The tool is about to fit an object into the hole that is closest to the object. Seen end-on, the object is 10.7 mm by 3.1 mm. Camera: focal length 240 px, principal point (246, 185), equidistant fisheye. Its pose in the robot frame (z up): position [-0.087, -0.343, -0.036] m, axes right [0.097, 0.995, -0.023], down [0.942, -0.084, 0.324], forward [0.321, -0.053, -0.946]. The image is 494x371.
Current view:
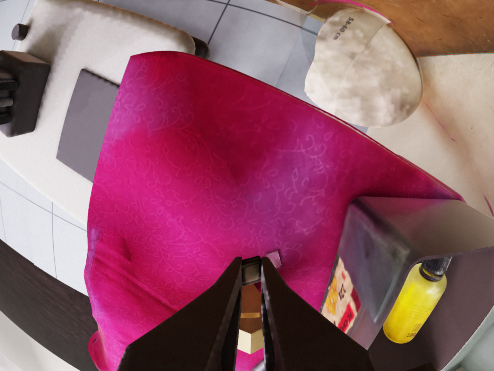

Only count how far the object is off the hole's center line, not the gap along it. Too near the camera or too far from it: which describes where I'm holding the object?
Too near the camera.

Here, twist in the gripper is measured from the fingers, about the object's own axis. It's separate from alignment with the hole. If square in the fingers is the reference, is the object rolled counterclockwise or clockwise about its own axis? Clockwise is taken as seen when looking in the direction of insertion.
counterclockwise

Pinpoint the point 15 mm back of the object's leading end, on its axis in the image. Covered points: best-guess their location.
(250, 260)

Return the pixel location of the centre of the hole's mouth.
(249, 315)

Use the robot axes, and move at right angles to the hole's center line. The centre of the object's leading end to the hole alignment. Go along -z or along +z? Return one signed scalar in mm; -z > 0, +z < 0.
1.8

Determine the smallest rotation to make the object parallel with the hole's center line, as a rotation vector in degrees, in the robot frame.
[0, -4, -1]

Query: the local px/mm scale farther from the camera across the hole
1.2

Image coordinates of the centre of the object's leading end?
(250, 282)

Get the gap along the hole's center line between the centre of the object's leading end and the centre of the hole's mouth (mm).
28.6 mm

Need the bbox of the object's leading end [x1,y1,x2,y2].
[240, 278, 261, 287]

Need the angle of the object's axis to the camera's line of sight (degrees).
44 deg

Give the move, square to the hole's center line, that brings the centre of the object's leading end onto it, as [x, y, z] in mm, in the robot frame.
[0.0, -0.5, -1.8]

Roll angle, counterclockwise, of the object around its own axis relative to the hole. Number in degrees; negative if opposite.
18

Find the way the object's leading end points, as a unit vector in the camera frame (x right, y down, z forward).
[0.01, 0.92, 0.39]

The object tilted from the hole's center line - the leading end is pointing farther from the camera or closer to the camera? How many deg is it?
farther, 4 deg

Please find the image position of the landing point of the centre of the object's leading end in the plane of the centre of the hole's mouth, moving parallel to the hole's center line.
(250, 317)

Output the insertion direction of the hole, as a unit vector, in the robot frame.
[1.00, -0.10, 0.00]
